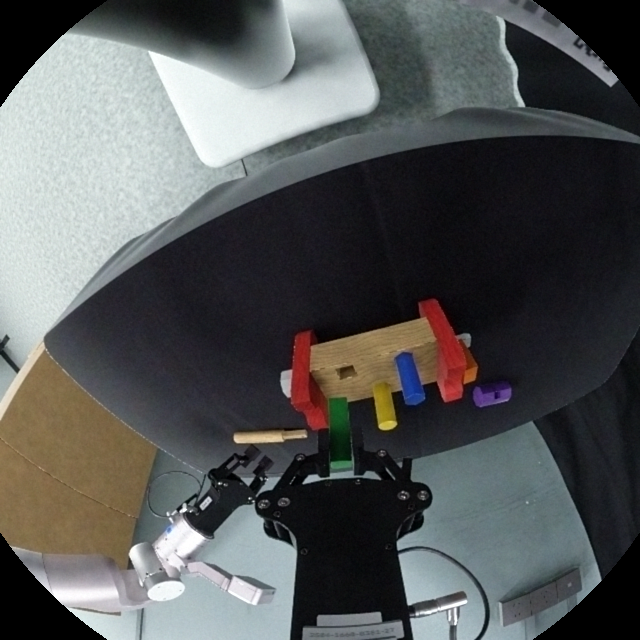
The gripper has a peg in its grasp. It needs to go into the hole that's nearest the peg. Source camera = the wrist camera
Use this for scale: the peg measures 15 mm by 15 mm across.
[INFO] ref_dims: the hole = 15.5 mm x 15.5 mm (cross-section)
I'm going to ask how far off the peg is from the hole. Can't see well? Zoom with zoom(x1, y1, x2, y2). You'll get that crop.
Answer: zoom(270, 340, 390, 460)
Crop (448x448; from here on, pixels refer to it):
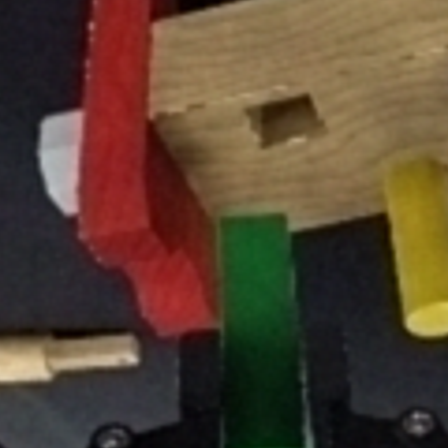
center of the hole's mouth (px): (285, 121)
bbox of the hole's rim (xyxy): [243, 93, 326, 148]
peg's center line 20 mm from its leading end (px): (258, 311)
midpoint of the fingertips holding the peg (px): (261, 363)
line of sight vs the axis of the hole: 52°
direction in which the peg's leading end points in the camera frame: [-0.01, -0.64, 0.77]
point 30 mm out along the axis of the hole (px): (294, 232)
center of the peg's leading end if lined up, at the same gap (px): (293, 213)
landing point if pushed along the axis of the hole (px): (249, 139)
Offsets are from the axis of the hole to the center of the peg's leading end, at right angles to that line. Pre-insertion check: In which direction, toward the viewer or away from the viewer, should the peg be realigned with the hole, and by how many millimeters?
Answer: Toward the viewer, 5.8 mm
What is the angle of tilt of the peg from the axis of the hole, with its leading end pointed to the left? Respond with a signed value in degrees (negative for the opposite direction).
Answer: 1
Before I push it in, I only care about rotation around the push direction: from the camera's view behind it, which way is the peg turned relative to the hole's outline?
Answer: Clockwise
